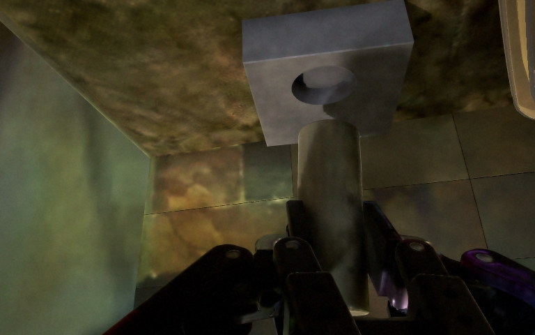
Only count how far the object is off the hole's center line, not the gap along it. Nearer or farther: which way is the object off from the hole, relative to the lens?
Farther

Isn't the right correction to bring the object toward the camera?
Yes

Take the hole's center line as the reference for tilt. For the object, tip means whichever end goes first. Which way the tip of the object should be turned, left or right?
It should be turned to the left.

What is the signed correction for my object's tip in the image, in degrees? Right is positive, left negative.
-5°
